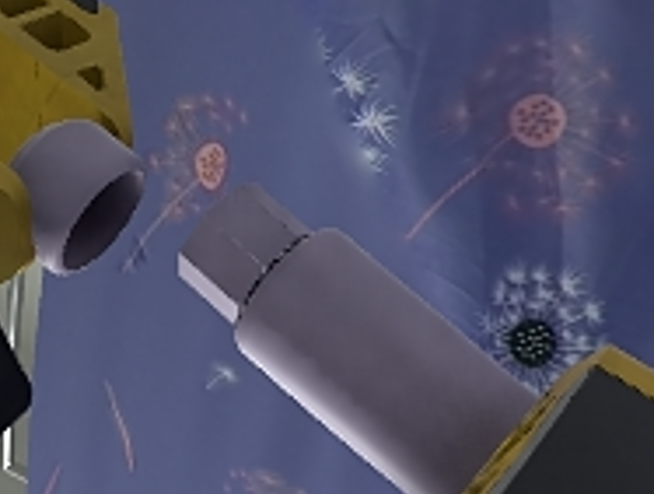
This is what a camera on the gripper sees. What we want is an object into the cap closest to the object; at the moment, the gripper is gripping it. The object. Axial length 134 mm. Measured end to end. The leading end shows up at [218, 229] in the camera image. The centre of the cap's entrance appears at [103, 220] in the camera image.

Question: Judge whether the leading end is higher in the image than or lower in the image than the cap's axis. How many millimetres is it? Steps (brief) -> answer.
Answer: Leading end at [218, 229], cap at [103, 220]
Gap along the axis ≈ 15.9 mm
Pushed straight in, it lands at [136, 166]
Its miss has a component of 63.3 px up in the image
Scale that way ≈ 6.79 px/mm
Offset = 63.3 / 6.79 = 9.3 mm
Answer: 9.3 mm higher
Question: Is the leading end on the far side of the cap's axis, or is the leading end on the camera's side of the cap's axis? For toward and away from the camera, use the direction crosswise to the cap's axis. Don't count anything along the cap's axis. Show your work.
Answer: Leading end at [218, 229], cap at [103, 220]
Gap along the axis ≈ 15.9 mm
Pushed straight in, it lands at [136, 166]
Its miss has a component of 6.9 px towards the camera
Scale that way ≈ 2.42 px/mm
Offset = 6.9 / 2.42 = 2.9 mm
Answer: Camera's side
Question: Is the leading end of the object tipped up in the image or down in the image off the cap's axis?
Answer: Up
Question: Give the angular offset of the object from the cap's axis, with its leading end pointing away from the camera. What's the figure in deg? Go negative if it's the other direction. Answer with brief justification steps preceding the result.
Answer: If it were straight, the object would be seen about 76° from end-on
It's seen about 71° from end-on
Its tail end leans 76 - 71 = 5° towards the camera, so its leading end points away from the camera
Answer: 5
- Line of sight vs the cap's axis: 69°
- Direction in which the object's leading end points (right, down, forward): [-0.77, -0.64, 0.06]
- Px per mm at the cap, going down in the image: 6.7
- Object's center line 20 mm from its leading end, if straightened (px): [328, 313]
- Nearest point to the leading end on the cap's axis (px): [182, 284]
